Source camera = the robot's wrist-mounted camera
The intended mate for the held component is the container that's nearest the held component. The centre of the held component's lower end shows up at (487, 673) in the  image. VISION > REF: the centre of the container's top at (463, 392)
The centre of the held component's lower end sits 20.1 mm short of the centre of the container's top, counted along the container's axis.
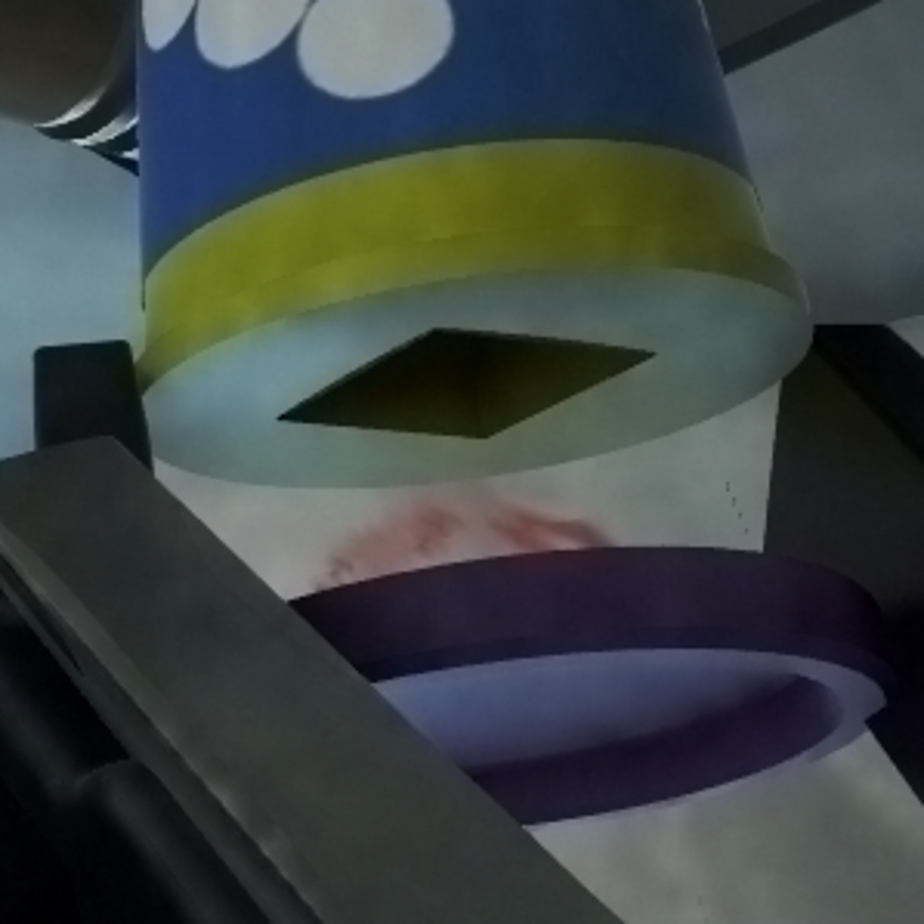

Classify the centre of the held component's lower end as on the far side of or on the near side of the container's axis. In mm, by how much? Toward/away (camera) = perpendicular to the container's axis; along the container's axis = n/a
0.6 mm to the far side
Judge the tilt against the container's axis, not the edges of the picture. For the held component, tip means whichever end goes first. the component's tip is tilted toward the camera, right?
no
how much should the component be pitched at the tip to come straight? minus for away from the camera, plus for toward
+5°
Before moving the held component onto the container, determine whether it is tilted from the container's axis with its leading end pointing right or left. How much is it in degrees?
1° left
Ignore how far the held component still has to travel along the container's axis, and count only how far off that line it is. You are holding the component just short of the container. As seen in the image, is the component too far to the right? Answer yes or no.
No
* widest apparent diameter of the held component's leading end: 768 px
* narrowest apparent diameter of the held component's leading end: 203 px
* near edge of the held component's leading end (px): (468, 556)
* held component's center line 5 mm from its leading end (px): (499, 744)
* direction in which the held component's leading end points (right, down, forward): [-0.07, -0.91, 0.41]
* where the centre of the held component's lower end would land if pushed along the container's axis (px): (447, 397)
